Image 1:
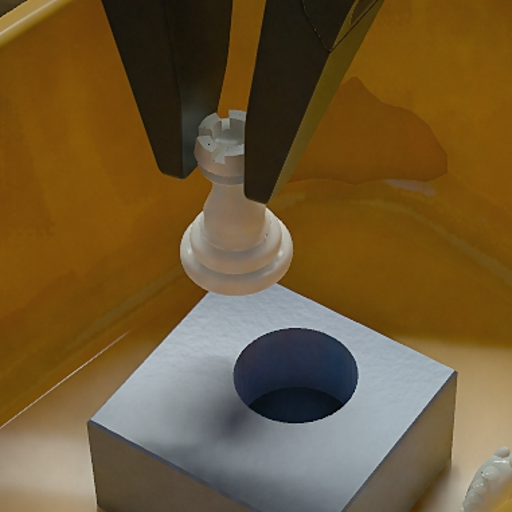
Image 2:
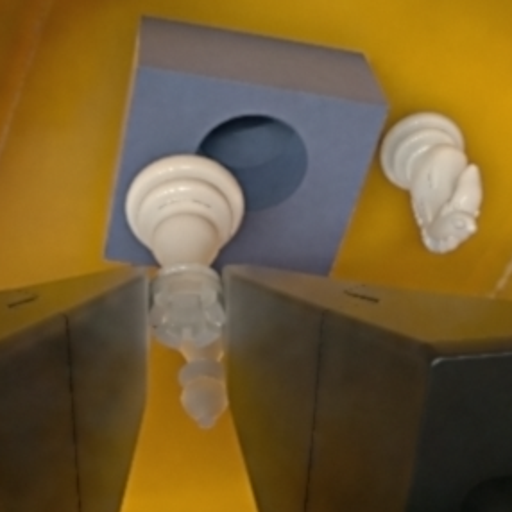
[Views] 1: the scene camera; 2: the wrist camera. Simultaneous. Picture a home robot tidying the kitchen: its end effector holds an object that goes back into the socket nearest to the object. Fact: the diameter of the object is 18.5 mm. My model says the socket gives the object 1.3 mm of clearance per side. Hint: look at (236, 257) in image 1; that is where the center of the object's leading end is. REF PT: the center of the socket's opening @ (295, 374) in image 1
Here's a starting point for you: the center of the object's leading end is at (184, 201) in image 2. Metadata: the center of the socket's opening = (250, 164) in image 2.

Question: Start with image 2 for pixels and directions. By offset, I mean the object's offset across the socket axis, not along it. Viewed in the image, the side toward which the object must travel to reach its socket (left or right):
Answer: Right

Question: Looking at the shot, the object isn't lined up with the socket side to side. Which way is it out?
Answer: Left

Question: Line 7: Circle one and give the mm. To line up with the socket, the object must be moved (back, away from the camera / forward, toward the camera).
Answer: Back, away from the camera, 6.3 mm

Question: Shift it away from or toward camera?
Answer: Away

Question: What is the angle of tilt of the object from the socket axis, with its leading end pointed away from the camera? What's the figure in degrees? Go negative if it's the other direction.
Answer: 0
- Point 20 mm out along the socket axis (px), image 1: (294, 294)
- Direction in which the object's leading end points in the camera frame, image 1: [0.02, 0.66, 0.75]
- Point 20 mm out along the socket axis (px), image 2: (261, 230)
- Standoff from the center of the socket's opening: 18.8 mm
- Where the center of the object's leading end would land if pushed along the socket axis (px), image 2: (182, 141)
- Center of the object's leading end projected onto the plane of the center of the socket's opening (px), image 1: (240, 332)
